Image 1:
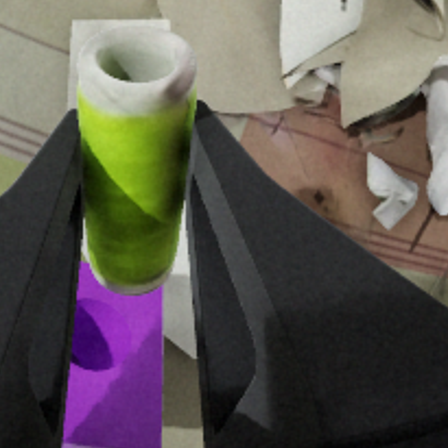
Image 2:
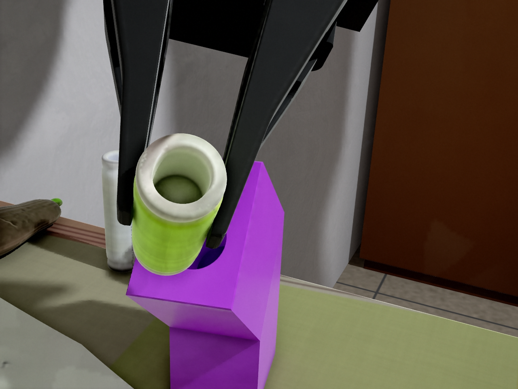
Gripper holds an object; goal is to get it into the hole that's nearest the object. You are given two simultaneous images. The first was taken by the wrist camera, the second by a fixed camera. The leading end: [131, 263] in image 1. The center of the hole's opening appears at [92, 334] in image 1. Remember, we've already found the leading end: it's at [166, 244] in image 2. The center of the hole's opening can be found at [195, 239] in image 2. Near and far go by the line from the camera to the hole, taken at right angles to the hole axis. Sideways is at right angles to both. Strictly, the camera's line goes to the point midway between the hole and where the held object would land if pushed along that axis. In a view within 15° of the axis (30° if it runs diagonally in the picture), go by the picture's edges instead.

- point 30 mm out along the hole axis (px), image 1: [138, 290]
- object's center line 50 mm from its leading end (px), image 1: [136, 120]
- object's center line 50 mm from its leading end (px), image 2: [177, 194]
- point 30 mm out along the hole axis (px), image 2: [169, 206]
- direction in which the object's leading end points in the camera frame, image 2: [-0.18, 0.31, 0.93]
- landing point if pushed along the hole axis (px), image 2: [188, 268]
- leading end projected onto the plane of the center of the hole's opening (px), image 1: [96, 301]
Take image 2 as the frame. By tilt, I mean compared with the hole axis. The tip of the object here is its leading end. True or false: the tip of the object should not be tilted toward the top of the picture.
True
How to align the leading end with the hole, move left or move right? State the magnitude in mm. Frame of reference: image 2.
right, 2.3 mm
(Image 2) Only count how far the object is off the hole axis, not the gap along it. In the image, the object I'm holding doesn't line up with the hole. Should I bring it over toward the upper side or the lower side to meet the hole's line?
upper
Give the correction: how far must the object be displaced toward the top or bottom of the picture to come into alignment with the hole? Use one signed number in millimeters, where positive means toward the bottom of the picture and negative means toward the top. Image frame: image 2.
-10.4 mm
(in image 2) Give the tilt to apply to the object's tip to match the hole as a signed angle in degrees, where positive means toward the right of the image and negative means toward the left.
+21.6°
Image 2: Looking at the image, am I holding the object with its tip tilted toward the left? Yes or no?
Yes
